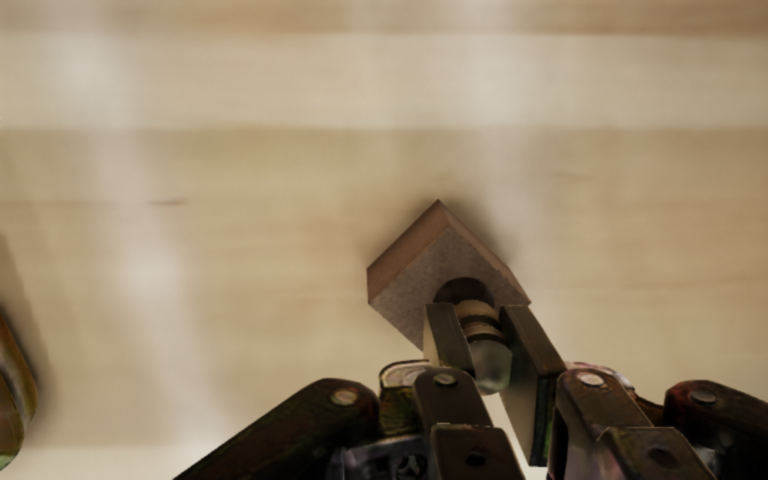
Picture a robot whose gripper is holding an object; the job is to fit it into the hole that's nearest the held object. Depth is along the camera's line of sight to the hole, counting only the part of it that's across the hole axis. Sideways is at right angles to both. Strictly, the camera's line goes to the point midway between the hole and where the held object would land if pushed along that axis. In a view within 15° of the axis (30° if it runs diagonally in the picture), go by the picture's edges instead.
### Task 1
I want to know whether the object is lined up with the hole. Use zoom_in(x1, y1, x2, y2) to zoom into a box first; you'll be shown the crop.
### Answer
zoom_in(410, 230, 560, 380)
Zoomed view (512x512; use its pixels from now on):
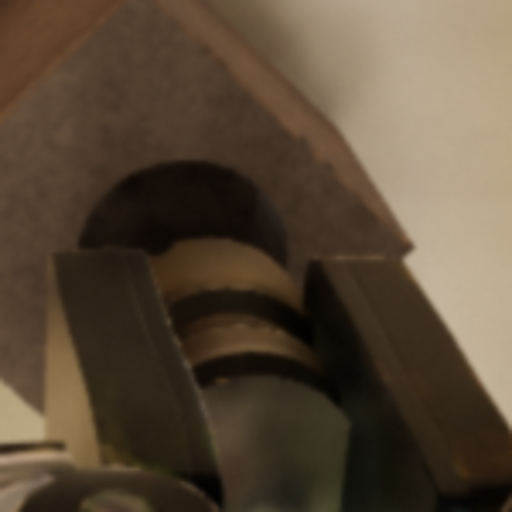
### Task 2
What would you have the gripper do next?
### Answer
Move the object 2 mm toward the viewer. Then slide it straight in.
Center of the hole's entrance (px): (182, 260)
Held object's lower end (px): (200, 324)
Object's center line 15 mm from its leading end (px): (233, 419)
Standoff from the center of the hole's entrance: 8 mm
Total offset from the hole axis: 2 mm
